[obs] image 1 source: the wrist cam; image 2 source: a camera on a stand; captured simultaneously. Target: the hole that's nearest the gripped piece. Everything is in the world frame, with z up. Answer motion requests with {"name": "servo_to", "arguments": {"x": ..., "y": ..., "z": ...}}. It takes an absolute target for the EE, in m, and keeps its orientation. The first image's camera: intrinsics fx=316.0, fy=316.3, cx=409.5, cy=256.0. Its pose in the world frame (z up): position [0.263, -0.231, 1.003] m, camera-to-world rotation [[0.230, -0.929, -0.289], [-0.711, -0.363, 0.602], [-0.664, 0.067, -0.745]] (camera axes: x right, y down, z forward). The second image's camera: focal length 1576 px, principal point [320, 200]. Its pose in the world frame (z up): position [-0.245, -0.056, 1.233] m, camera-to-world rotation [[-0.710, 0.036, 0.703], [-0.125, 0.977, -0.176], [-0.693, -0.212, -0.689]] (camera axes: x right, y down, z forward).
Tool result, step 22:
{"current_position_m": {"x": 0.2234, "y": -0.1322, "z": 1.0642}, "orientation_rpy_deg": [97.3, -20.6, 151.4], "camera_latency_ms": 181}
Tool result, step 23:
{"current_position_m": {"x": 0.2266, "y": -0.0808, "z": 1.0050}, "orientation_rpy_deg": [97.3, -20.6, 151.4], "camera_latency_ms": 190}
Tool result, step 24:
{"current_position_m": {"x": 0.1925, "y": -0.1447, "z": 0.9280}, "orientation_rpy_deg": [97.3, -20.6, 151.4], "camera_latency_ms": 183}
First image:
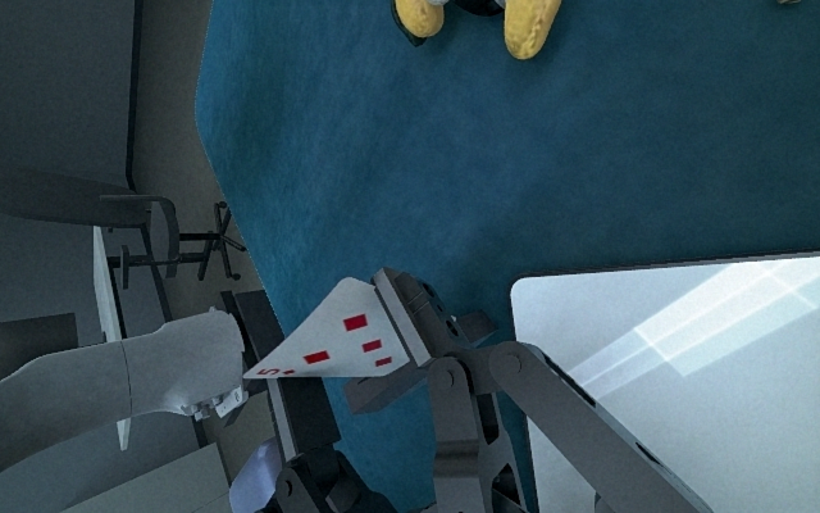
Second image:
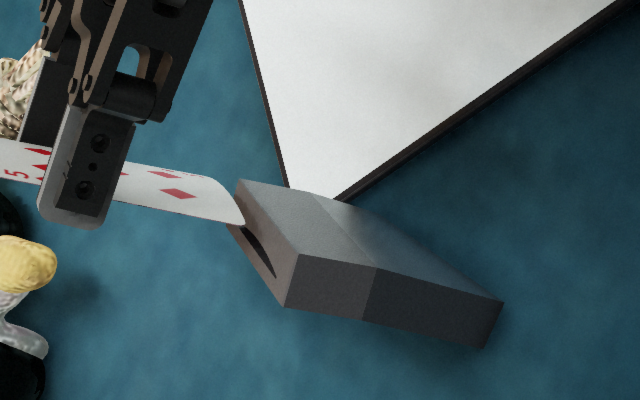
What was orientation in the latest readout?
[97.3, -20.6, 151.4]
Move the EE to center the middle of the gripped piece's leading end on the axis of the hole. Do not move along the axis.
{"name": "servo_to", "arguments": {"x": 0.1772, "y": -0.1274, "z": 0.9347}}
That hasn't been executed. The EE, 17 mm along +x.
{"name": "servo_to", "arguments": {"x": 0.2095, "y": -0.1447, "z": 0.9280}}
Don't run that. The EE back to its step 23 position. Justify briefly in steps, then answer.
Now at {"x": 0.1925, "y": -0.1447, "z": 0.9280}
Move by {"x": 0.0341, "y": 0.0639, "z": 0.0770}
x: 0.1925 + 0.0341 = 0.2266
y: -0.1447 + 0.0639 = -0.0808
z: 0.9280 + 0.0770 = 1.0050
Final answer: {"name": "servo_to", "arguments": {"x": 0.2266, "y": -0.0808, "z": 1.0050}}
